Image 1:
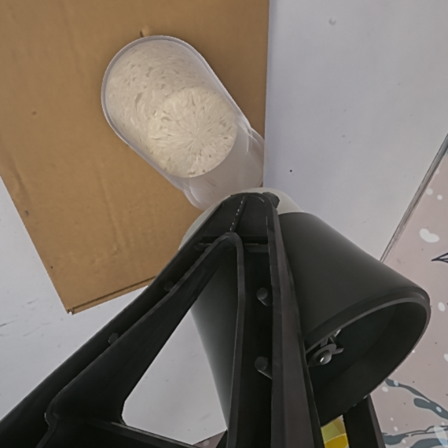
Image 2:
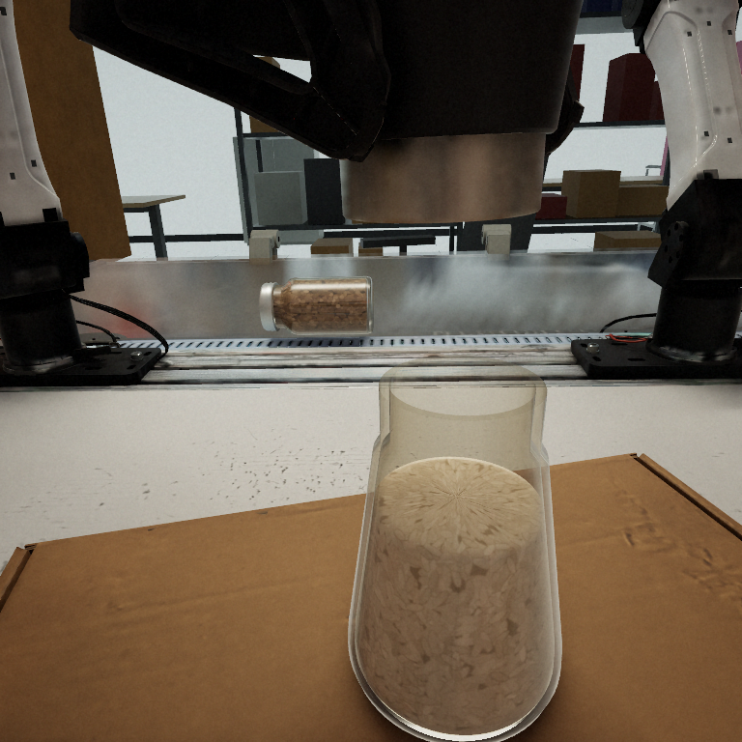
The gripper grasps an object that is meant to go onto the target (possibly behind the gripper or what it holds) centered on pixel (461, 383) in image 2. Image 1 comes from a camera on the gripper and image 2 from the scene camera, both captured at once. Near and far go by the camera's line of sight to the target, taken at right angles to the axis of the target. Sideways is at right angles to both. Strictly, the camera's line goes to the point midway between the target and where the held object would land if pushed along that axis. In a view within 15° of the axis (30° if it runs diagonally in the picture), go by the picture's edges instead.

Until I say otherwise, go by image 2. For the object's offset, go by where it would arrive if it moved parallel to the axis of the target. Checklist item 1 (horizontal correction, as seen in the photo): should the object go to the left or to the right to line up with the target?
Right
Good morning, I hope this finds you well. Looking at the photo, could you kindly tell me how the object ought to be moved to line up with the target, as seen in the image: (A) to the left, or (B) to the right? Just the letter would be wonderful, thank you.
B
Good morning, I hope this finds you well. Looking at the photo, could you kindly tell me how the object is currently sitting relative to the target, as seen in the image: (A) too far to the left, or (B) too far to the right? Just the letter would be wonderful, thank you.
A
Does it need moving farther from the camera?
No.
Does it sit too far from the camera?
Yes.
